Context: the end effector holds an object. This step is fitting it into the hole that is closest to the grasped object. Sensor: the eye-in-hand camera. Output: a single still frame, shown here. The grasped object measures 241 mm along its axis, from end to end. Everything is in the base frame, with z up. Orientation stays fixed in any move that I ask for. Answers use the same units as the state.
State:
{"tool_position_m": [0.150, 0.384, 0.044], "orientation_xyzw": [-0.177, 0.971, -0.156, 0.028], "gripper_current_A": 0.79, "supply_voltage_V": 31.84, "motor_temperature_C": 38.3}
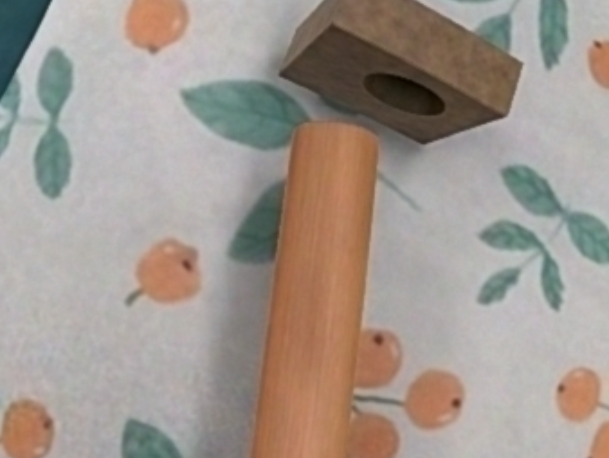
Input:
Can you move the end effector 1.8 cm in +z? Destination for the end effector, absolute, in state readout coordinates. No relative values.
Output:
[0.150, 0.384, 0.062]
